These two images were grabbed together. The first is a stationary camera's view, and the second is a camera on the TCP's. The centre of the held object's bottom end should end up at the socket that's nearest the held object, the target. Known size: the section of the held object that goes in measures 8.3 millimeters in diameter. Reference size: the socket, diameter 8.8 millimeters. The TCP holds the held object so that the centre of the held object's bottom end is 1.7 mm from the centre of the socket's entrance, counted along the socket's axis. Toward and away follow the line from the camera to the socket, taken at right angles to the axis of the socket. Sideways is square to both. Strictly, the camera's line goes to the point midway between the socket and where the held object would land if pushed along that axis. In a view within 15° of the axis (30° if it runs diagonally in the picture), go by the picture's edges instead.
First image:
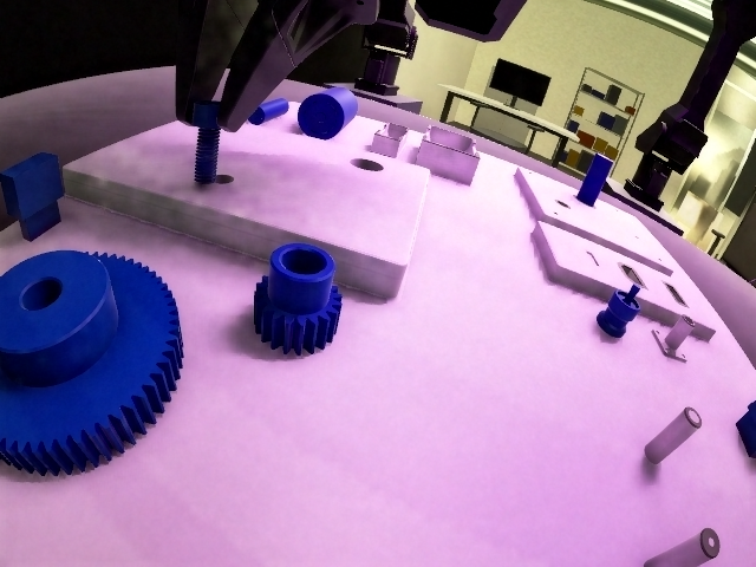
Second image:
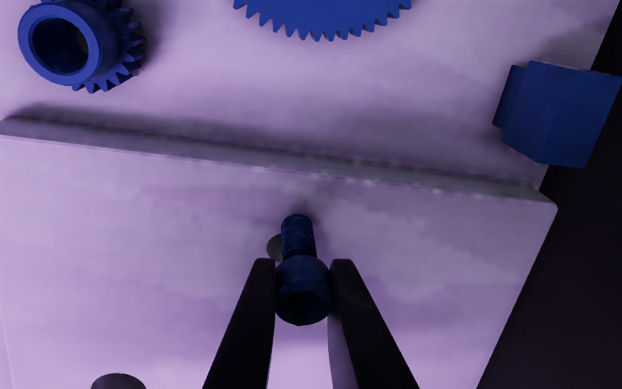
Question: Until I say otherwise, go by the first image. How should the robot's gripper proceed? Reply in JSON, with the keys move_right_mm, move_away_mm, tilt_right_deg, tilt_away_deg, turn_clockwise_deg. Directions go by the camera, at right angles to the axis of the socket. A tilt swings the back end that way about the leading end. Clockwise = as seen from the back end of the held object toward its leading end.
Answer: {"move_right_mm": 6.4, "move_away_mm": 5.7, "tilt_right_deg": -2, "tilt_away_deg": -4, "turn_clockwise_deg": 0}
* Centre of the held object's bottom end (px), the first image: [205, 180]
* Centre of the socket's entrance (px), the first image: [222, 178]
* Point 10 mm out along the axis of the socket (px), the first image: [223, 153]
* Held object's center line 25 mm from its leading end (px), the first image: [211, 112]
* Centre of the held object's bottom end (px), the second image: [296, 225]
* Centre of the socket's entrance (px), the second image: [283, 248]
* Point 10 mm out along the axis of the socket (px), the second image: [284, 269]
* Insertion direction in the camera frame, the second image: [-0.09, -0.42, 0.90]
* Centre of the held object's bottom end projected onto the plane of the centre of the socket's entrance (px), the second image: [296, 222]
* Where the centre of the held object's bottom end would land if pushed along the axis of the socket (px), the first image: [205, 184]
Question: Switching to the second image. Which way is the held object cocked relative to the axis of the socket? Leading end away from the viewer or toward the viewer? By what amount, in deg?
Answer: Toward, 4°
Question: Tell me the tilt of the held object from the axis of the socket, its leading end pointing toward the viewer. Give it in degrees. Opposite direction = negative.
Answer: +4
